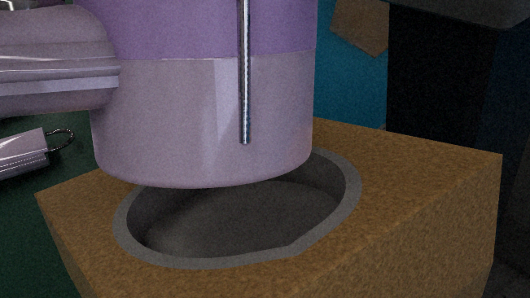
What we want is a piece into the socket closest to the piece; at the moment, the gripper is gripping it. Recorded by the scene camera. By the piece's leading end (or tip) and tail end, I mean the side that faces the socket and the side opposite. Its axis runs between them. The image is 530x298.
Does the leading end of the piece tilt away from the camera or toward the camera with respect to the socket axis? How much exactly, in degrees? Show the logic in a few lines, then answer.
If it were straight, the piece would be seen about 69° from end-on
It's seen about 74° from end-on
Its tail end leans 74 - 69 = 5° away from the camera, so its leading end points toward the camera
Answer: 5 degrees toward

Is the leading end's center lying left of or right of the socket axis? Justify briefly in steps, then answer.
Leading end at (204, 152), socket at (233, 190)
Gap along the axis ≈ 14.7 mm
Pushed straight in, it lands at (214, 195)
Its miss has a component of 19.5 px left
Scale that way ≈ 3.15 px/mm
Offset = 19.5 / 3.15 = 6.2 mm
Answer: Left

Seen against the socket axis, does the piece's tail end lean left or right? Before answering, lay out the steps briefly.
Leading end at (204, 152)
30 mm back along its center line: (199, 49)
If it were straight, that would be at (181, 52)
The difference has a component of 18.3 px right
At about 3.62 px/mm, that's 18.3 / 3.62 = 5.1 mm
Its tail end leans asin(5.1 / 30) = 10° that way, so its leading end points left
Answer: Right
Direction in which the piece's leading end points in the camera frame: [0.03, 0.94, 0.33]
